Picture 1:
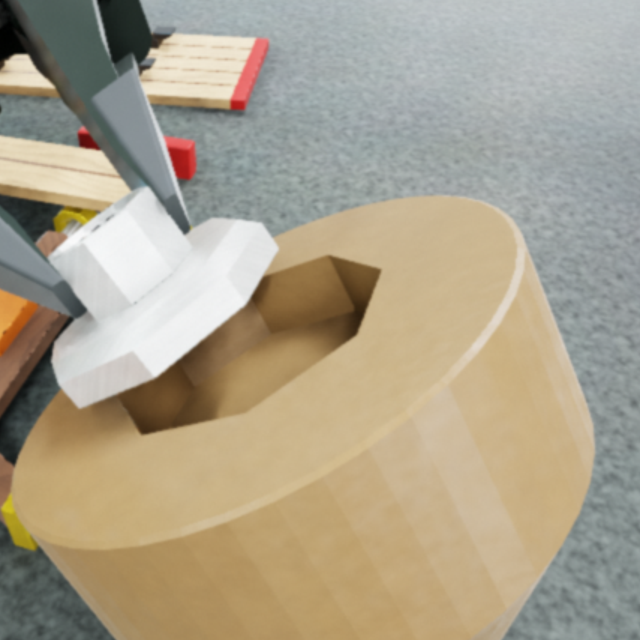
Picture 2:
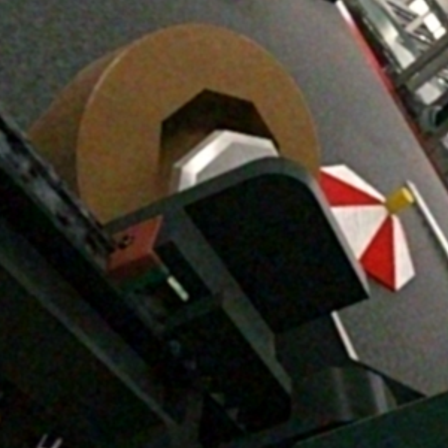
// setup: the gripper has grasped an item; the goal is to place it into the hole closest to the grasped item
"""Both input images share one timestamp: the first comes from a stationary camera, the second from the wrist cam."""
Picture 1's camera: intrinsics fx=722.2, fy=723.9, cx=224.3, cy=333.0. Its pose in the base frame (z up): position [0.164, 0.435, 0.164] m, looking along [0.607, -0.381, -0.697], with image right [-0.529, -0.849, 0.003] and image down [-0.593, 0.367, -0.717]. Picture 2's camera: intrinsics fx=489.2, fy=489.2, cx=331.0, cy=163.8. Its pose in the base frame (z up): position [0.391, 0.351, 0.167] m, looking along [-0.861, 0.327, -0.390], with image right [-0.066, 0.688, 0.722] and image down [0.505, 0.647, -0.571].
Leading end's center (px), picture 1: (170, 319)
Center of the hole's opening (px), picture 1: (244, 335)
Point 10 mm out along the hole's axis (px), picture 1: (217, 290)
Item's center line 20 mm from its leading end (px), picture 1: (106, 235)
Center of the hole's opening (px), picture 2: (224, 163)
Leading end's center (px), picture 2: (228, 202)
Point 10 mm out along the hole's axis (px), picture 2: (241, 161)
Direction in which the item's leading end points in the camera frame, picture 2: [-0.73, -0.06, 0.68]
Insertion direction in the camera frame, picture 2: [-0.73, 0.05, 0.68]
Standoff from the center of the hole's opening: 7 mm
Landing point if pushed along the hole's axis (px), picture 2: (217, 202)
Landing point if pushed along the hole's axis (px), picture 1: (188, 348)
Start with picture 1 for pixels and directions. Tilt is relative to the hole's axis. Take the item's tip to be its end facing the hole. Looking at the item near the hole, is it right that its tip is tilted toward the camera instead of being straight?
Yes
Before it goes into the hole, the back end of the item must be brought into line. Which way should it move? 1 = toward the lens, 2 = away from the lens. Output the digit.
1
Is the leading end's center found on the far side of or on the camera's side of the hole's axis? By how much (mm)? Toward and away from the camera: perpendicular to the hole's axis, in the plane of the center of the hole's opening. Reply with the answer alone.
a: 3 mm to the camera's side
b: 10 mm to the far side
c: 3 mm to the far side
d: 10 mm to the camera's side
b
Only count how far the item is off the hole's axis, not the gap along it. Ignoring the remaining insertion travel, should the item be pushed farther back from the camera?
No.
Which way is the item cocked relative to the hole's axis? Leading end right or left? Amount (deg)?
Right, 6 degrees
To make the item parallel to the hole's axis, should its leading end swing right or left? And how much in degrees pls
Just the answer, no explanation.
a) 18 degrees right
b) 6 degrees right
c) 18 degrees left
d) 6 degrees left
d
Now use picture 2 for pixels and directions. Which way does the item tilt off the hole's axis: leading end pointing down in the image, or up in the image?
Up
